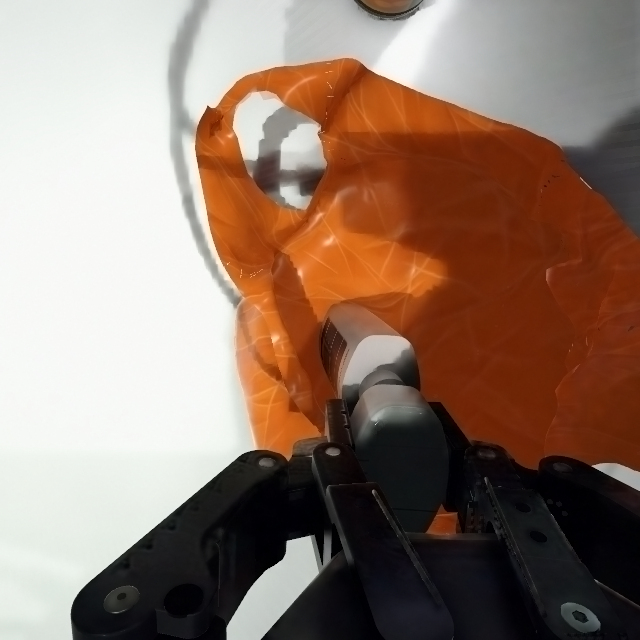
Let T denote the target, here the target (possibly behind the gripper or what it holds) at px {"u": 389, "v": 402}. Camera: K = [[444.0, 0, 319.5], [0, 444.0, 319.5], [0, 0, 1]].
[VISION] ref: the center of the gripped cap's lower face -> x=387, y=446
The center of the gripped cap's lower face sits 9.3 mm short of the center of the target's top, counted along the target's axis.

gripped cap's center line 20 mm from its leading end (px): x=399, y=477
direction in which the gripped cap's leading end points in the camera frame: [-0.03, -0.20, 0.98]
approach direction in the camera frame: [-0.10, -0.17, 0.98]
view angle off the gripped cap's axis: 29 degrees
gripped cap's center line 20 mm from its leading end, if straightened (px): x=404, y=475
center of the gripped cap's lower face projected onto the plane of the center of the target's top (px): x=381, y=434
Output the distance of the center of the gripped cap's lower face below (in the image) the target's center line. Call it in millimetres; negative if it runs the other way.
12.5
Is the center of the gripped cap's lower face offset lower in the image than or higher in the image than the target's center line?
lower
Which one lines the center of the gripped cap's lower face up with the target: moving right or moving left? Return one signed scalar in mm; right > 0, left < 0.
2.5
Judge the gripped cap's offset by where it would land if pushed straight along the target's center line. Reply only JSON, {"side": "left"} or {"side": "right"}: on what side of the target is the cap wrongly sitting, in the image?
{"side": "left"}
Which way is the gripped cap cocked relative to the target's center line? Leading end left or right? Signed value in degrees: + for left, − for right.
-4
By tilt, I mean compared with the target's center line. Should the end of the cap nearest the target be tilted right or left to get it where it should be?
left
